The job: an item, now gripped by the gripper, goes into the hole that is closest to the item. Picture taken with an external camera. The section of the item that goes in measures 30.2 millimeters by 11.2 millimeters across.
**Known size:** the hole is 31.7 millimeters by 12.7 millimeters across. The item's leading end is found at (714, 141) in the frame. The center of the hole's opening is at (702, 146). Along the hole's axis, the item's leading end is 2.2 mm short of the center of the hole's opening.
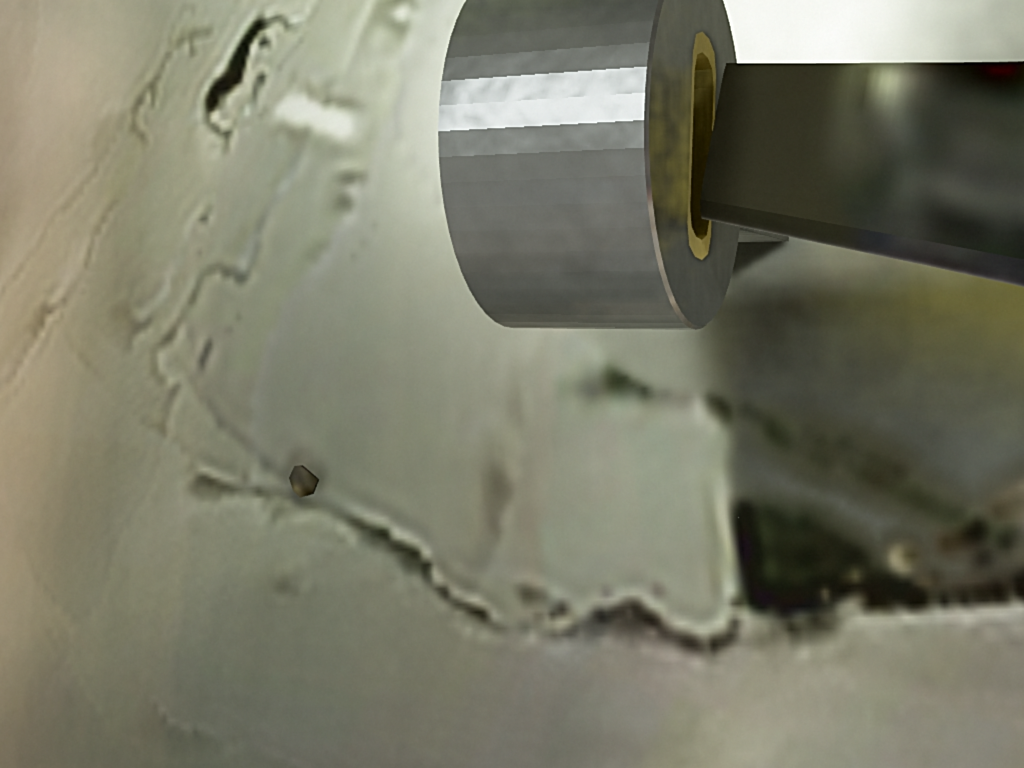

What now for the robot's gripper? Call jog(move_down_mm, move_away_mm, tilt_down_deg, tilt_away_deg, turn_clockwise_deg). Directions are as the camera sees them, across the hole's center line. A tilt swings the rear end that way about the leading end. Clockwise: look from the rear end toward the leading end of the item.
jog(0.8, -0.2, -8, -7, -15)

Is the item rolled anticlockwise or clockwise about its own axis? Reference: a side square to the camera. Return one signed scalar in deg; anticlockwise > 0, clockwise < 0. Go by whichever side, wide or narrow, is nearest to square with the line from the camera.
-26

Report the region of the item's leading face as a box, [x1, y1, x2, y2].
[700, 62, 728, 219]

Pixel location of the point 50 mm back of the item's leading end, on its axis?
(1021, 171)

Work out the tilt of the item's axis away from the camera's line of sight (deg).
83°

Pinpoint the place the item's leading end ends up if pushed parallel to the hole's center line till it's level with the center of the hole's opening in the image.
(702, 141)
